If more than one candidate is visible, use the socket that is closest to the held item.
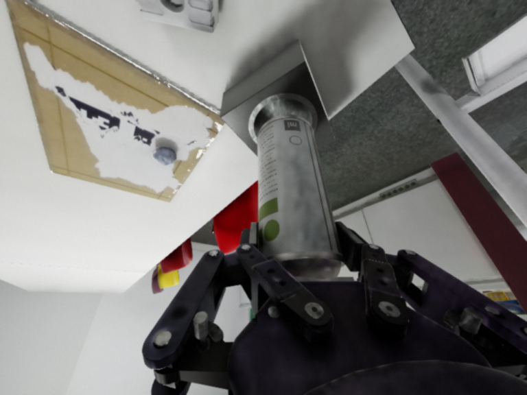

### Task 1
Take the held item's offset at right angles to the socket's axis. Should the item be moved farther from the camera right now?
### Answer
No
